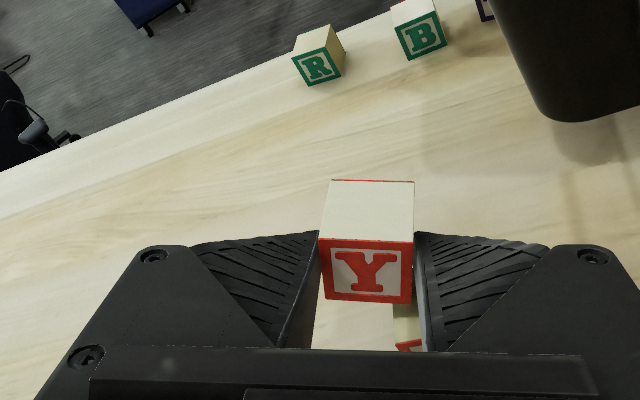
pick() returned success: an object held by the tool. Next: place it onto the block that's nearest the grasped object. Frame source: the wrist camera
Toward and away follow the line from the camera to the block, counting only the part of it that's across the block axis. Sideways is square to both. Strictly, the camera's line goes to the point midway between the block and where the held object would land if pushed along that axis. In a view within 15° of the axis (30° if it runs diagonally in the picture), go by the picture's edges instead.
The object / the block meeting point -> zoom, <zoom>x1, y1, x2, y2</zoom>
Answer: <zoom>260, 150, 510, 400</zoom>
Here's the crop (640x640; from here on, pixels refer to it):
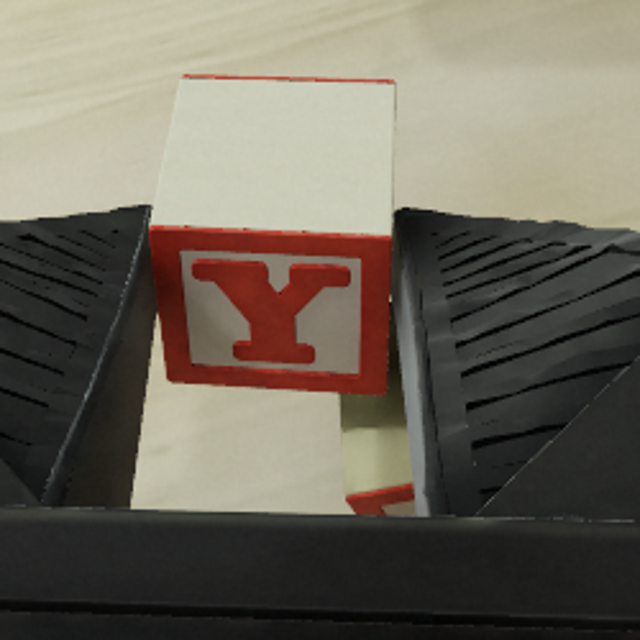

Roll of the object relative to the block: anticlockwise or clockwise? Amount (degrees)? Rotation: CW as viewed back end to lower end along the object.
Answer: 4.2° clockwise

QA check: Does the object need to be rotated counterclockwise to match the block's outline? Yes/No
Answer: Yes

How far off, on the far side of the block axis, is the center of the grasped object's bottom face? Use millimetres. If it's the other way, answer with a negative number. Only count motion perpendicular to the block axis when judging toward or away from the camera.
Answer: 15.5

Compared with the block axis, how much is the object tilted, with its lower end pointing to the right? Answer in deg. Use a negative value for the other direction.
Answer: -22.3

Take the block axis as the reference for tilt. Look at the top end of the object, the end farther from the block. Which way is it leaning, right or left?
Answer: Right

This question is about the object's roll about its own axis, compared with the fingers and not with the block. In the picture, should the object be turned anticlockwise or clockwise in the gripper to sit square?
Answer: anticlockwise

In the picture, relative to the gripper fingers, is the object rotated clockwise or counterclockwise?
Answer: It's rotated clockwise.

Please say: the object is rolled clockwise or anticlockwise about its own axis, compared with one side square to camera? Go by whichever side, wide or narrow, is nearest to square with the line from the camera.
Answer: Clockwise
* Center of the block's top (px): (438,381)
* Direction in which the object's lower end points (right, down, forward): [0.08, 0.76, 0.65]
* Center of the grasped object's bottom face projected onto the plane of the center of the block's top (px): (318,353)
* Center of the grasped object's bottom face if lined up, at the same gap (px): (407,331)
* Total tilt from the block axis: 22.4°
